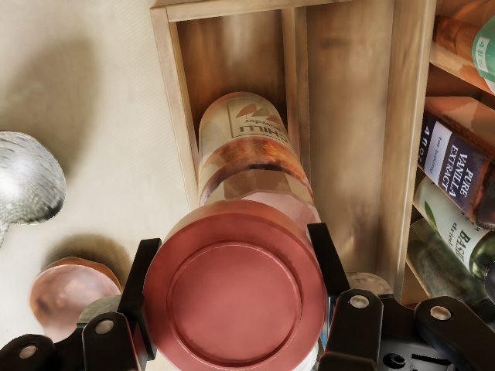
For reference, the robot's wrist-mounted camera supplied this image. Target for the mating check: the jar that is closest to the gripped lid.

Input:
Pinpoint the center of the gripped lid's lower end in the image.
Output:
(236, 280)
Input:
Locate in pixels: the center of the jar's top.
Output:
(263, 242)
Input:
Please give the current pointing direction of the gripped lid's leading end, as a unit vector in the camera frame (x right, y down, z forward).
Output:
[0.01, -0.14, 0.99]
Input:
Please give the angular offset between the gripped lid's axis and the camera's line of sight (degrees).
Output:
21
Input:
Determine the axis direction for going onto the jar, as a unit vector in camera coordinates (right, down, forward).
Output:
[-0.10, -0.49, 0.86]
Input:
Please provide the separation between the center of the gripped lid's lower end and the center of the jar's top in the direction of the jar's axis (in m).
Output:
0.0266
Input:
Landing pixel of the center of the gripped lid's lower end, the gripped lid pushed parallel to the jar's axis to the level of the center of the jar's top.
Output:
(231, 234)
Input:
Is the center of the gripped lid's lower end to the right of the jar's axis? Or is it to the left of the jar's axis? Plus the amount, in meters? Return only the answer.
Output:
0.0121 m left
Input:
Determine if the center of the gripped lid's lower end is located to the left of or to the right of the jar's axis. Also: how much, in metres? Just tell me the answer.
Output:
0.0121 m left
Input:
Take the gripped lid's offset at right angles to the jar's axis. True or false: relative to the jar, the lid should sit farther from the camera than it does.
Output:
True
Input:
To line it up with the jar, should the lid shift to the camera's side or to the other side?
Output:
the other side
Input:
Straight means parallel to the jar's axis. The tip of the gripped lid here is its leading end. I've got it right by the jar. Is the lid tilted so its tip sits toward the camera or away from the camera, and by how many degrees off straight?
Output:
Tip away from the camera, 22°
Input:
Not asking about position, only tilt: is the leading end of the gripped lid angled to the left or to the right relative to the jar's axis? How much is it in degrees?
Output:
3° right
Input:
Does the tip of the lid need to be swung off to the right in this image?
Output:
No.
